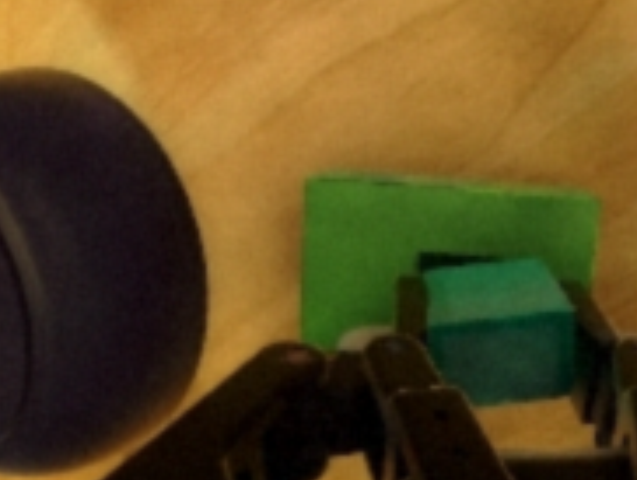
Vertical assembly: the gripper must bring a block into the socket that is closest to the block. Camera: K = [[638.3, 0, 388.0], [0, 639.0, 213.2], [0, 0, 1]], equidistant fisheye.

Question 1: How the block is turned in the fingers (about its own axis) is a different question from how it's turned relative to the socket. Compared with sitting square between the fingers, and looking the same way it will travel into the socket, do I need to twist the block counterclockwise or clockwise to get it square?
clockwise
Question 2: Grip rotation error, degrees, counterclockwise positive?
+8.6°
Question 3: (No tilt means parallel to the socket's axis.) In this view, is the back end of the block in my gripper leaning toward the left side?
No
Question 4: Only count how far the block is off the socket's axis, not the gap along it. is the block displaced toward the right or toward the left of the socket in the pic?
toward the right
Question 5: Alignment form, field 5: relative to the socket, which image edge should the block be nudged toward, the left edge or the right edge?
Left edge
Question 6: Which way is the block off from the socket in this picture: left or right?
right
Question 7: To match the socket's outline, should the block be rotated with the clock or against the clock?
with
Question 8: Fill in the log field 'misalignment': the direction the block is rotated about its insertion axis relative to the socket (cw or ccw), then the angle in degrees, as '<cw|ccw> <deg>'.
ccw 9.1
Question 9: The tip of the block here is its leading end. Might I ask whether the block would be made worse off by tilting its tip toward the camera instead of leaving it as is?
Yes
